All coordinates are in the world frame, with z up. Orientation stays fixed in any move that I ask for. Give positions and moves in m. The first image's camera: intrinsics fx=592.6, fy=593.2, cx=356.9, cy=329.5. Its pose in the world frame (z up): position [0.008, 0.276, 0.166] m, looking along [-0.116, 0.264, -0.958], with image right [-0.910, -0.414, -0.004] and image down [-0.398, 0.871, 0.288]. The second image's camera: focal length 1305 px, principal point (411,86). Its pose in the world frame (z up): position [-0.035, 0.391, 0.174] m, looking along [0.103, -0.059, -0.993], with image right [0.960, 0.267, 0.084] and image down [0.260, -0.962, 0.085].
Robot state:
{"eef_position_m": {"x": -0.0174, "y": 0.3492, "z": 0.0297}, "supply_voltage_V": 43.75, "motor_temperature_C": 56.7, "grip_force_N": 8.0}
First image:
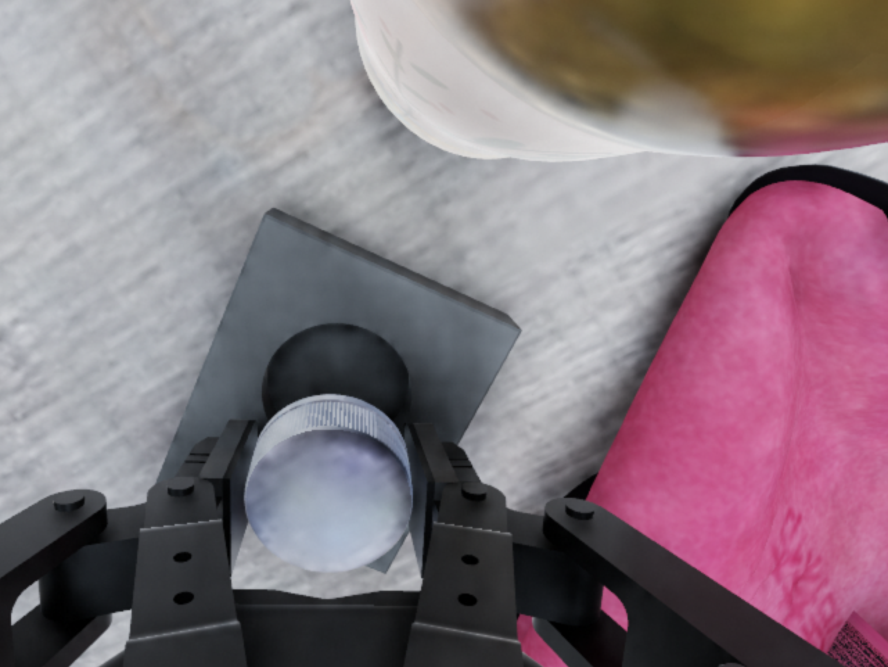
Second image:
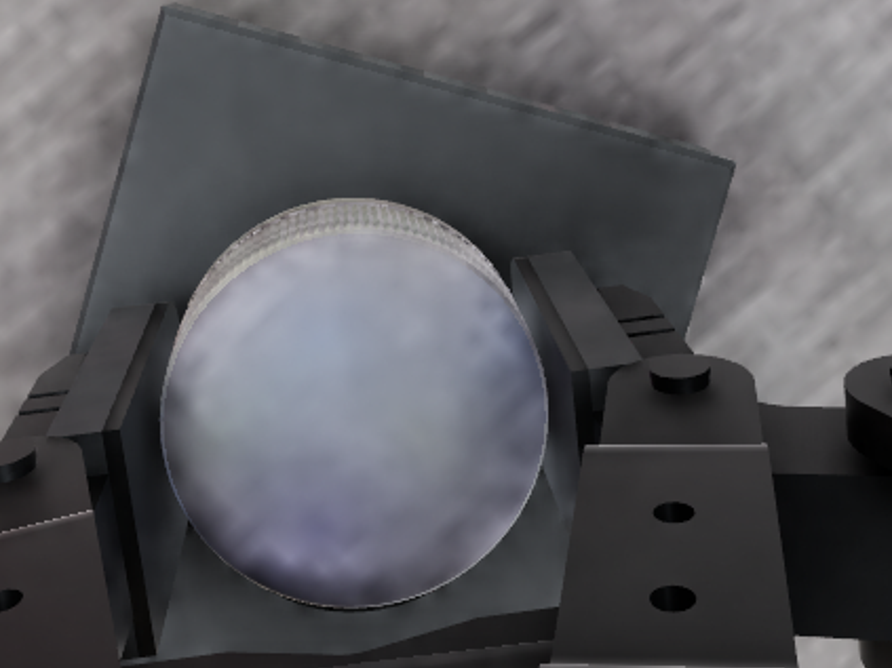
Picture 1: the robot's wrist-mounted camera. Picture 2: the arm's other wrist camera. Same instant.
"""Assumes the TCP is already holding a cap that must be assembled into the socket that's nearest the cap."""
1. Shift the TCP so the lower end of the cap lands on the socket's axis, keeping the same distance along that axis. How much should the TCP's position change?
{"x": 0.0048, "y": -0.0134, "z": 0.0000}
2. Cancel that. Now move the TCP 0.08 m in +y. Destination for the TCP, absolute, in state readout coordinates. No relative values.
{"x": -0.0174, "y": 0.4292, "z": 0.0297}
